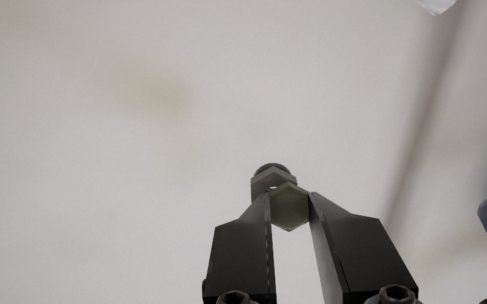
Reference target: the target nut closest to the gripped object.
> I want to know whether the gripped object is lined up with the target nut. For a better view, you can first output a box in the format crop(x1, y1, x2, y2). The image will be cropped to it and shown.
crop(240, 150, 370, 280)
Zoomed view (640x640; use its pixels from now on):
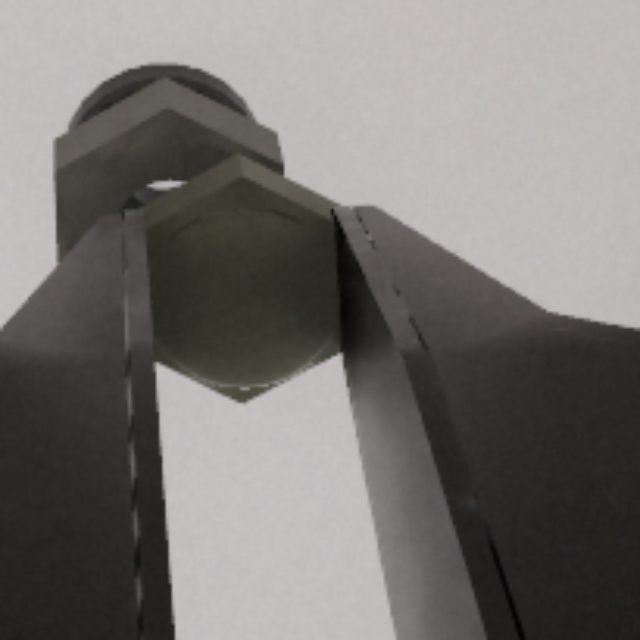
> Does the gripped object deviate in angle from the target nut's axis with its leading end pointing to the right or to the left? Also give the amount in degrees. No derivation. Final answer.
0.0°
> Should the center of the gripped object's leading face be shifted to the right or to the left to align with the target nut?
left
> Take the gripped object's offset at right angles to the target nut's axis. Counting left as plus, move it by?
4 mm
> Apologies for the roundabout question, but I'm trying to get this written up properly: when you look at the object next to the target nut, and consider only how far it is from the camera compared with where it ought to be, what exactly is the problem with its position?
It's too far from the camera
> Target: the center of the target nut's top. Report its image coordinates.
(171, 233)
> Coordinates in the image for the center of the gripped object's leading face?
(237, 261)
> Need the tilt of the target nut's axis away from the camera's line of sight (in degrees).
26.4
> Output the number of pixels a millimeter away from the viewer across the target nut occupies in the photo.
14.8
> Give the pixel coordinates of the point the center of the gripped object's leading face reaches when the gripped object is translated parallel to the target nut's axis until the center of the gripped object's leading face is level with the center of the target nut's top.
(235, 247)
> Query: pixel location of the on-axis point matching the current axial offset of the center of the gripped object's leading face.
(173, 247)
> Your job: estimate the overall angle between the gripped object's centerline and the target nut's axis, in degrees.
0.3
